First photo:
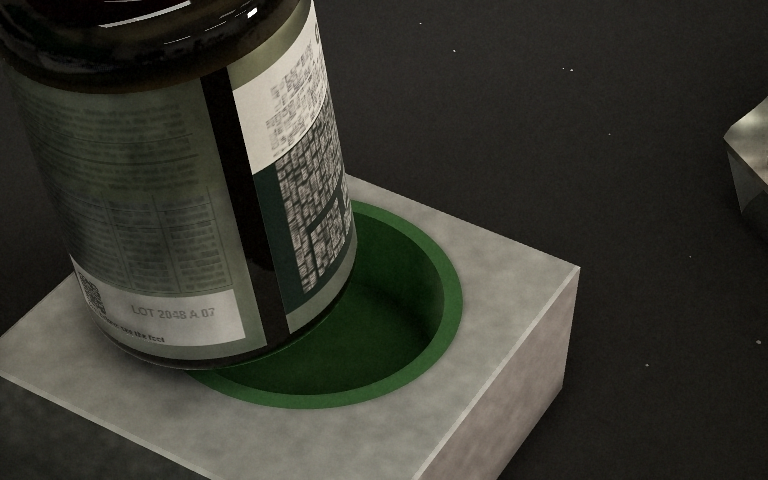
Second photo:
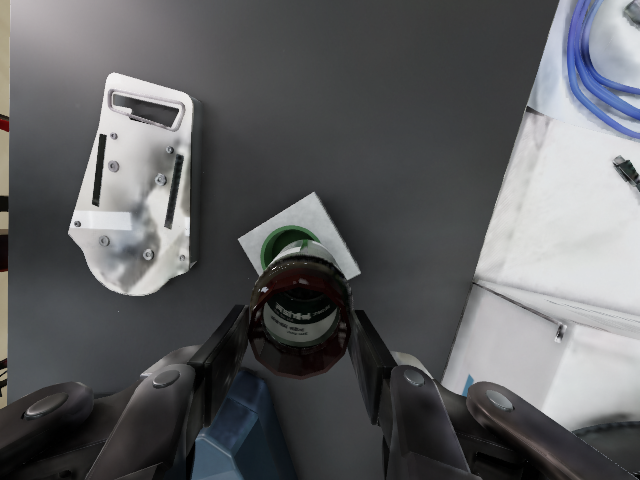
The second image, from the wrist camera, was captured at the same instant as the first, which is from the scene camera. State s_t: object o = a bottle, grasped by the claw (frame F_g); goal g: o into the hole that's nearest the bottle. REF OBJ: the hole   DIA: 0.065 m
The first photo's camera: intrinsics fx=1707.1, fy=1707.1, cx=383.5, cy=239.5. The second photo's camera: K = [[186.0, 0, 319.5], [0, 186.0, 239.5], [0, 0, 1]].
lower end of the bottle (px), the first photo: (223, 274)
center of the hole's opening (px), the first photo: (304, 294)
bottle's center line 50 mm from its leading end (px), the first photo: (179, 109)
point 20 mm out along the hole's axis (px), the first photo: (305, 228)
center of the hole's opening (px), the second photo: (292, 258)
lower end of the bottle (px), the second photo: (305, 268)
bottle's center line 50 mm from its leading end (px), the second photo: (304, 285)
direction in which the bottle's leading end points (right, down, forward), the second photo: [-0.05, -0.12, 0.99]
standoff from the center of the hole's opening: 5.3 mm
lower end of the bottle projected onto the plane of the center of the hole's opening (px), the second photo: (306, 267)
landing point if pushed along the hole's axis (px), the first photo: (224, 291)
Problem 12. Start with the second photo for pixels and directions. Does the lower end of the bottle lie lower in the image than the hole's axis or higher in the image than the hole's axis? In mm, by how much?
lower, 9.3 mm
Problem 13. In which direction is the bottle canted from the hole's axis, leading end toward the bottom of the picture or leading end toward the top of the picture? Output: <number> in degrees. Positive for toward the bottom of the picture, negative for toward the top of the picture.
-1
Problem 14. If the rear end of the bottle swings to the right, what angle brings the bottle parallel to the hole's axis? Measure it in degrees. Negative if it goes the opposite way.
-10
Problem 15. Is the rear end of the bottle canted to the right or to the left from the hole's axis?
right
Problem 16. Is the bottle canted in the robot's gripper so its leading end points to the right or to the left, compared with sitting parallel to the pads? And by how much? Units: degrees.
right, 1 degree
